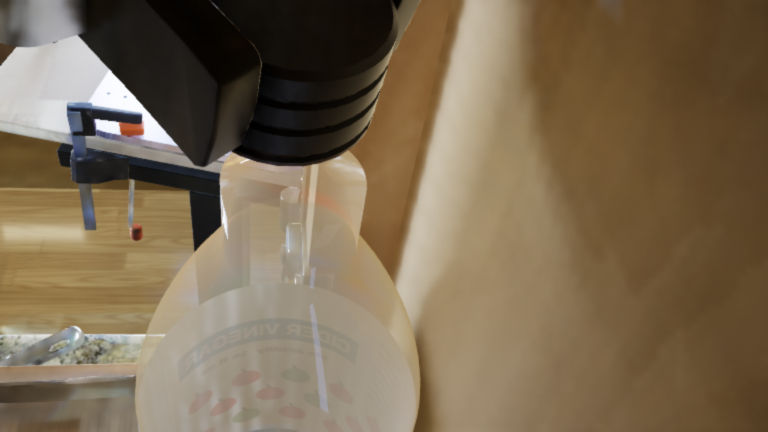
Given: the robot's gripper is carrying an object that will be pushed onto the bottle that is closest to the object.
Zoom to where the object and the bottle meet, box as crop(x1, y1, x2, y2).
crop(100, 0, 470, 370)
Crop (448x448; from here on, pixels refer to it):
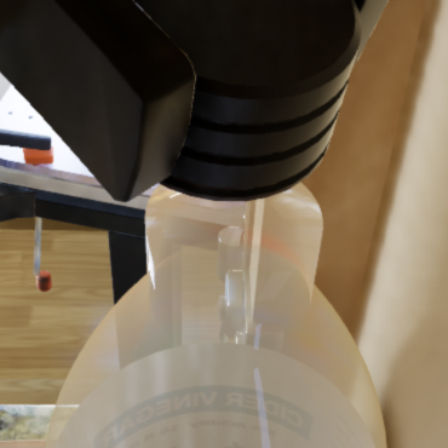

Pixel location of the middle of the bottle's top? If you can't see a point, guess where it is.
(235, 217)

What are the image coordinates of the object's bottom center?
(220, 113)

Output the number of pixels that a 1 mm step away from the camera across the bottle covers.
5.1

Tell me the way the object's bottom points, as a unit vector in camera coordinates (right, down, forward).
[-0.22, 0.57, 0.79]

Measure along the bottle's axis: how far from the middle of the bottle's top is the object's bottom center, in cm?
1.5 cm

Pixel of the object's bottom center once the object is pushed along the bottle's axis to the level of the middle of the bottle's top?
(216, 195)

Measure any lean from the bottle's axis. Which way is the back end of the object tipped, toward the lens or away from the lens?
Toward the lens

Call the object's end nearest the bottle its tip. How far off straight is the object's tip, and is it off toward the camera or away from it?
7°, away from the camera

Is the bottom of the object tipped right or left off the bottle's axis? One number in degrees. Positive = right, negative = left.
-5

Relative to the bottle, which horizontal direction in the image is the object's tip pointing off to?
Left

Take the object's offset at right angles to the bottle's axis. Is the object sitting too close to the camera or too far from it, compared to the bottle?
Too far

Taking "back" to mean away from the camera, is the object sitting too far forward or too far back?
too far back

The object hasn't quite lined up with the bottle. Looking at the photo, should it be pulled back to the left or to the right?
It should be pulled back to the right.

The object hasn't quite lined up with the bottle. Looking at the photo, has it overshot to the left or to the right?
It has overshot to the left.
